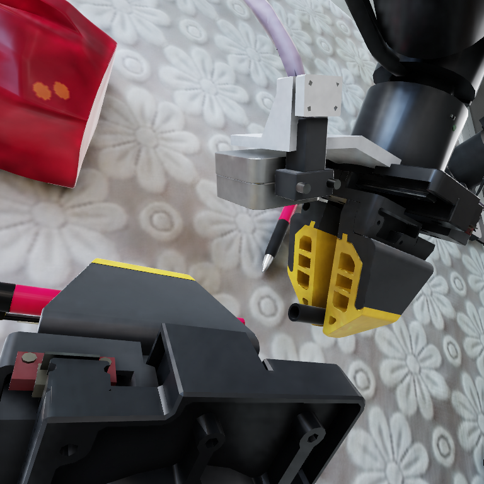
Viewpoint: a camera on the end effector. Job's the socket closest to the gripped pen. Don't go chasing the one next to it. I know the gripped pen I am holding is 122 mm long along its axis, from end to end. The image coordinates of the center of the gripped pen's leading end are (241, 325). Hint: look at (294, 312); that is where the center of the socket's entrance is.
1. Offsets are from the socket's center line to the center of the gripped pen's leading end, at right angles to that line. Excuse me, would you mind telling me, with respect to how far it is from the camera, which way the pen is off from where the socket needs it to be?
Too near the camera
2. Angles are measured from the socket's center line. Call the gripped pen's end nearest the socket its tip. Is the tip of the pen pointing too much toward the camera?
Yes
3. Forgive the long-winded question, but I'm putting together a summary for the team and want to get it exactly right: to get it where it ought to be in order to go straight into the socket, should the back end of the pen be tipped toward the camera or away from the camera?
Toward
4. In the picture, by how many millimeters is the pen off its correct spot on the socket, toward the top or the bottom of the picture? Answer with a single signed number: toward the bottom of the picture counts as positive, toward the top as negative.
+10.7 mm
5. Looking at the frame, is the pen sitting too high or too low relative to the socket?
Too low
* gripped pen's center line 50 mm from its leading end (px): (141, 313)
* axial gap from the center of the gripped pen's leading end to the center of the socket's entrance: 38.9 mm
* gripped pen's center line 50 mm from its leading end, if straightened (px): (146, 314)
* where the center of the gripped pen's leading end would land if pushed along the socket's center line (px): (297, 332)
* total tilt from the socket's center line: 6°
